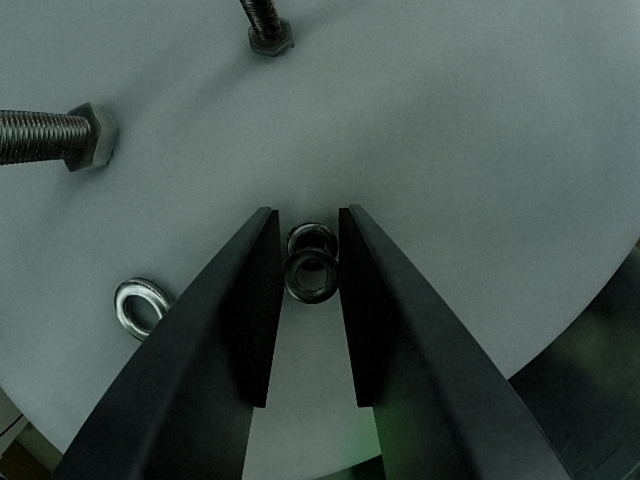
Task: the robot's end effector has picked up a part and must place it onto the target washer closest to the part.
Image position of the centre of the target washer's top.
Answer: (312, 247)
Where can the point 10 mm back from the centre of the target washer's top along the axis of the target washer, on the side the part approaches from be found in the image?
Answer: (312, 256)
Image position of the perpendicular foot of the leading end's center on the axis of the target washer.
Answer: (311, 258)
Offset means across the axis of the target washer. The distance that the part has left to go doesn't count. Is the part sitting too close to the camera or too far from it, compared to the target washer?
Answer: Too far
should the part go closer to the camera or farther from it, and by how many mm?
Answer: closer to the camera, 6.3 mm
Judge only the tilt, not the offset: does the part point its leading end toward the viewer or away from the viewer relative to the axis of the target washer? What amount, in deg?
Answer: Away, 10 degrees
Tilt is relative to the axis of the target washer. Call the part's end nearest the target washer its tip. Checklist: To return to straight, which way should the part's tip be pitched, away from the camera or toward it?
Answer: The tip should be pitched 10° toward the camera.
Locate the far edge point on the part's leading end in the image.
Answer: (310, 302)
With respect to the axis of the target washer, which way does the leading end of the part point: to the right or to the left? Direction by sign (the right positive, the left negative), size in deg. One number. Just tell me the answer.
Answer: 0
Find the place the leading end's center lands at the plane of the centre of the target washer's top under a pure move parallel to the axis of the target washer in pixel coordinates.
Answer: (312, 263)
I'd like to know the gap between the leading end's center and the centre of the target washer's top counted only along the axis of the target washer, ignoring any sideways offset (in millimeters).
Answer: 12.2 mm
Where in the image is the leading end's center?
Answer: (311, 275)
